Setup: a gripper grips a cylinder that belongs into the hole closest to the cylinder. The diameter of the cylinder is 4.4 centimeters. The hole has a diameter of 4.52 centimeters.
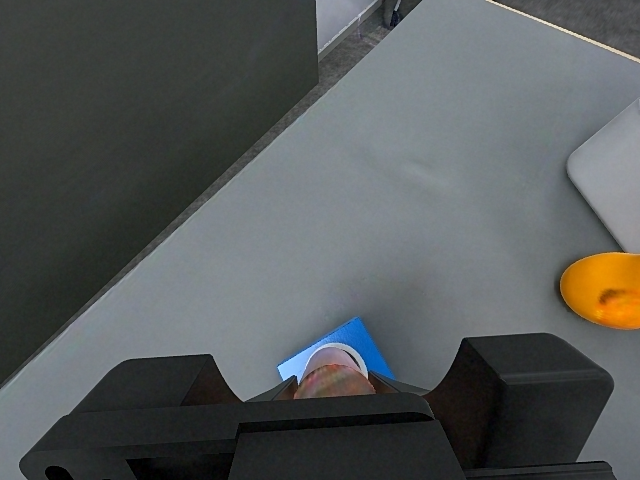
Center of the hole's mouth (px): [336, 377]
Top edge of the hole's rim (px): [335, 348]

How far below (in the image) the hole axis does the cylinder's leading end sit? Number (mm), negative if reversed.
-2.1
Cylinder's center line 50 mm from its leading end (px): [333, 390]

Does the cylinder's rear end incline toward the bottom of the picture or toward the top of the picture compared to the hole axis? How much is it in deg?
Up, 1 degree
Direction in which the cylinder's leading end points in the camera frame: [0.02, 0.33, 0.94]

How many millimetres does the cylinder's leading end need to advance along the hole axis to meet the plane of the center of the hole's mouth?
Unclear from nearly end-on: about 0 to 15 mm. A look from the side would settle it.
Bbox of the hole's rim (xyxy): [309, 348, 362, 408]
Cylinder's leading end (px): [331, 374]
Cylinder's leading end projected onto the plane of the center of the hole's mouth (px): [331, 374]
